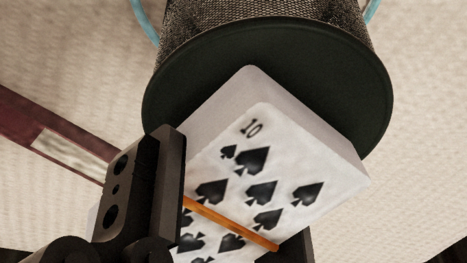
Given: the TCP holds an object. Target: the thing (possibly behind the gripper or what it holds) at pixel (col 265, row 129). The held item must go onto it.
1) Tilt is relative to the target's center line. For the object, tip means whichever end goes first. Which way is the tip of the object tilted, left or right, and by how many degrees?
Left, 8 degrees
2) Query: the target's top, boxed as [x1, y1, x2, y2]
[141, 20, 394, 197]
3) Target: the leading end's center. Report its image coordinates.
(217, 179)
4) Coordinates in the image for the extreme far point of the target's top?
(263, 197)
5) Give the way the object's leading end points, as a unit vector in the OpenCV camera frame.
[-0.14, -0.68, 0.72]
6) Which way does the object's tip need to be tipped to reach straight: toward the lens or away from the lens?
Toward the lens, by 6°.
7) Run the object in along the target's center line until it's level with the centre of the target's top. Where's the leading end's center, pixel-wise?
(217, 159)
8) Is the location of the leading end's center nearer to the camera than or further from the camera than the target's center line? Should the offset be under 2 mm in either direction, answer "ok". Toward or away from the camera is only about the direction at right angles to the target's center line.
Further
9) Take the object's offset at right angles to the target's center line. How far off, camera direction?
16 mm too far from the camera.
